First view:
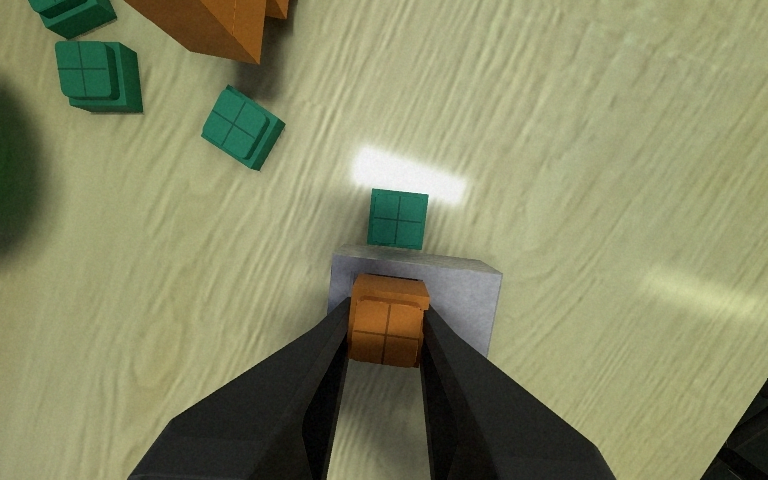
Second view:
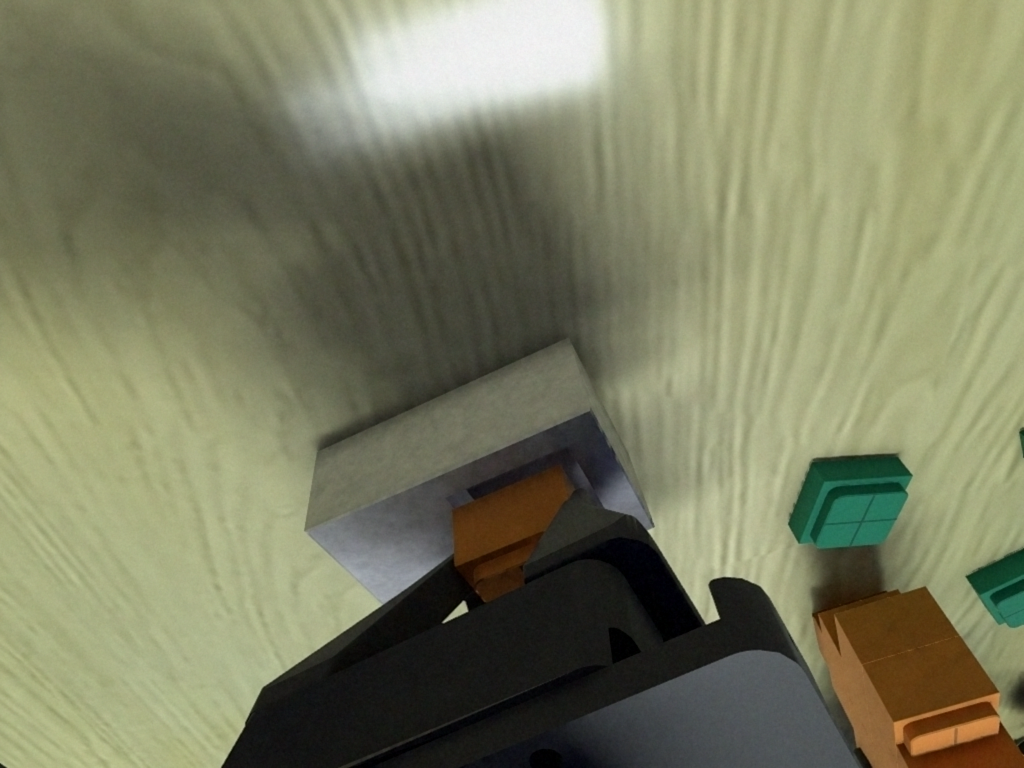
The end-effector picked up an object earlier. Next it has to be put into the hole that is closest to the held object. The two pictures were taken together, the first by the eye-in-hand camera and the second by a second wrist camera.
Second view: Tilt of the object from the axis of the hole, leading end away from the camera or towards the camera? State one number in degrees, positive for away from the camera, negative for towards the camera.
+2
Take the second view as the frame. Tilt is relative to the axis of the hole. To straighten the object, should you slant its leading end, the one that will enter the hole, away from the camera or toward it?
toward
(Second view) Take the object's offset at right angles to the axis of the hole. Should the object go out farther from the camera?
No
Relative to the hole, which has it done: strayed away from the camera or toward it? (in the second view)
away
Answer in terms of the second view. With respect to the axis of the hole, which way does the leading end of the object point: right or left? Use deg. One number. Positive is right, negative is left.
0
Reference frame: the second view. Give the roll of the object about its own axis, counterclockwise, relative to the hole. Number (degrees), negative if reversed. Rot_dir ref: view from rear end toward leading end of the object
0
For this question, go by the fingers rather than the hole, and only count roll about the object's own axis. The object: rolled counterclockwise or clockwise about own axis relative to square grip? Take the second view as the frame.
clockwise
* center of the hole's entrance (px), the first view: (382, 309)
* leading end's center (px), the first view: (387, 308)
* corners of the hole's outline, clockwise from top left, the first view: (350, 271), (423, 279), (413, 347), (343, 338)
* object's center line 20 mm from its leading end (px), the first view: (386, 329)
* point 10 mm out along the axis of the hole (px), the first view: (382, 319)
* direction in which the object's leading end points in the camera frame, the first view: [0.03, -0.16, 0.99]
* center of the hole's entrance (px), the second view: (533, 512)
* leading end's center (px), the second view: (529, 523)
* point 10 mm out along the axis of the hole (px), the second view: (538, 540)
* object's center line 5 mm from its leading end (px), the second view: (532, 537)
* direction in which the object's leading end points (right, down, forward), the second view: [-0.11, -0.58, 0.81]
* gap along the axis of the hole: 1.7 mm
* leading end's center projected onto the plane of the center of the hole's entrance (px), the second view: (529, 518)
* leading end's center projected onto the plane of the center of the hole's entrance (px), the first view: (387, 307)
